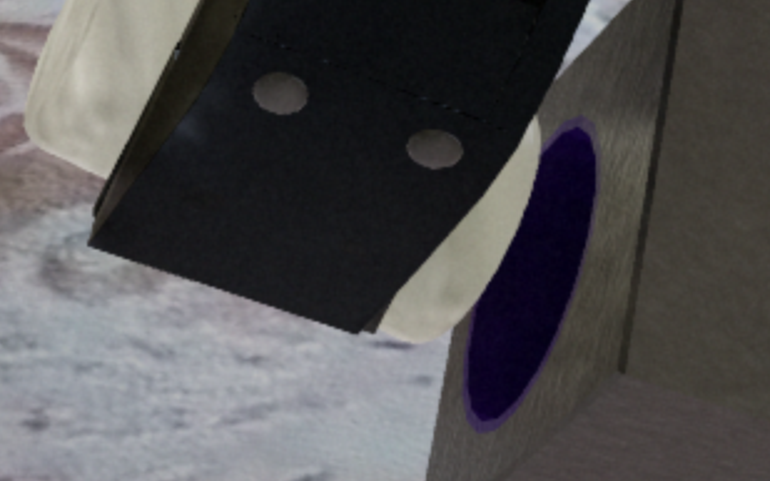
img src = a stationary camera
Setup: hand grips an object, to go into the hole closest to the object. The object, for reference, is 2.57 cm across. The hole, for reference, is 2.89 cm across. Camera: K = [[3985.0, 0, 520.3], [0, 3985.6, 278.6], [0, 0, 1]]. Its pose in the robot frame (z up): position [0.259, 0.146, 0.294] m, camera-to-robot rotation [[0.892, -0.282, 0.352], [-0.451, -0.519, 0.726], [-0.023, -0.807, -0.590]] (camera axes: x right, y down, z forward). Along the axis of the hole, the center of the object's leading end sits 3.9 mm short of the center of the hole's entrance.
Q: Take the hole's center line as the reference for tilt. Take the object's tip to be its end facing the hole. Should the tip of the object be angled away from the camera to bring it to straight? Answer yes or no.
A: no
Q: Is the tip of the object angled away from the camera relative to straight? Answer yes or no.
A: yes
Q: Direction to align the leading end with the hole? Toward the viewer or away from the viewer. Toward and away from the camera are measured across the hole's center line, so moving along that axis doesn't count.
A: toward
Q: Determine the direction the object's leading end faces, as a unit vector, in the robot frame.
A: [0.76, -0.37, -0.53]
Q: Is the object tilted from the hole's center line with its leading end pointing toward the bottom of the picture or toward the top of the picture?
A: down
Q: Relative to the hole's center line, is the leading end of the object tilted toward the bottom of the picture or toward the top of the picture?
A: down
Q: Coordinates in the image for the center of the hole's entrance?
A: (530, 274)
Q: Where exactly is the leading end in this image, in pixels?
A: (478, 226)
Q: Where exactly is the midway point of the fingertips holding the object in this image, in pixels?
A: (246, 168)
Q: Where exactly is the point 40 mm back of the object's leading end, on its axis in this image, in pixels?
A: (108, 50)
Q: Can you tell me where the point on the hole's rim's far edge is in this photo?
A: (490, 260)
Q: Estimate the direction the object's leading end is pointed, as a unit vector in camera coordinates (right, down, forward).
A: [0.86, 0.41, 0.31]
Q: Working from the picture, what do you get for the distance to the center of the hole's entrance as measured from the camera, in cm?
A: 37.6 cm
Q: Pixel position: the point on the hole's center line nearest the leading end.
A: (492, 261)
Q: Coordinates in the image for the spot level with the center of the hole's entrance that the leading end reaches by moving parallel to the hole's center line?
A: (515, 239)
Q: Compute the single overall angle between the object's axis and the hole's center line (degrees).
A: 7°
